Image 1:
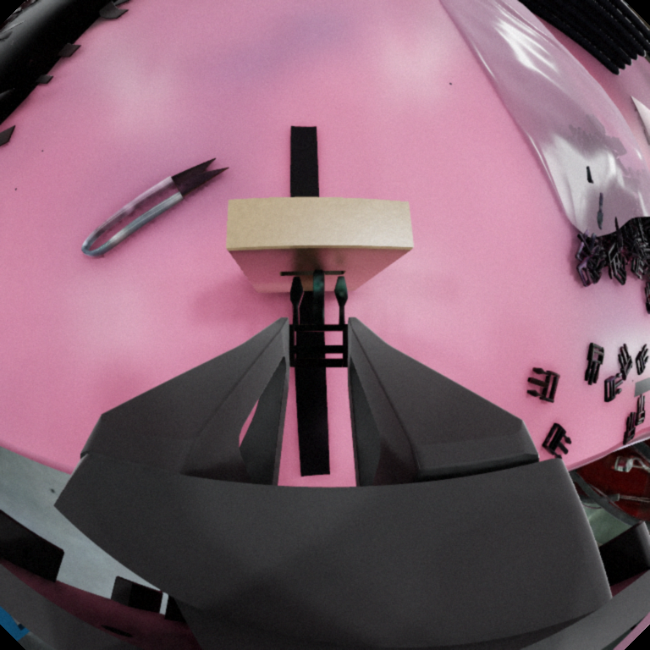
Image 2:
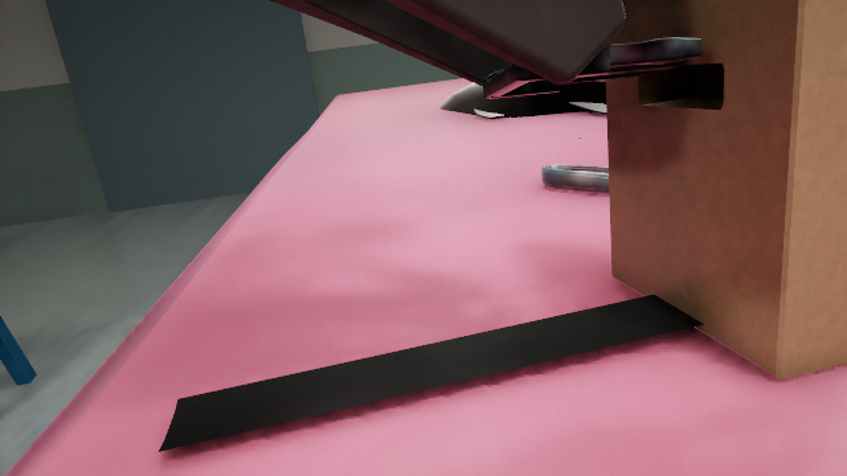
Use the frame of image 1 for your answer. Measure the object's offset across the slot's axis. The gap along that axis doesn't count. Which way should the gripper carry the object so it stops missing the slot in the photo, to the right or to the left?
It should carry it to the left.
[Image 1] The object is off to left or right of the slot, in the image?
Right
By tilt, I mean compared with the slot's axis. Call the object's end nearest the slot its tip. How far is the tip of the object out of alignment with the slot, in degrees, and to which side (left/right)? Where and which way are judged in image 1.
2 degrees, right
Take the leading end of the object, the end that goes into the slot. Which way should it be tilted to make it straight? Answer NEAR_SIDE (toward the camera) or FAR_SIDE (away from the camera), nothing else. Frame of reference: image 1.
NEAR_SIDE
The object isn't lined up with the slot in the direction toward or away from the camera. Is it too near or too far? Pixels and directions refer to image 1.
Too near
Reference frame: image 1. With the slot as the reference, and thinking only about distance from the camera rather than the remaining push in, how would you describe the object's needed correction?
Further from the camera
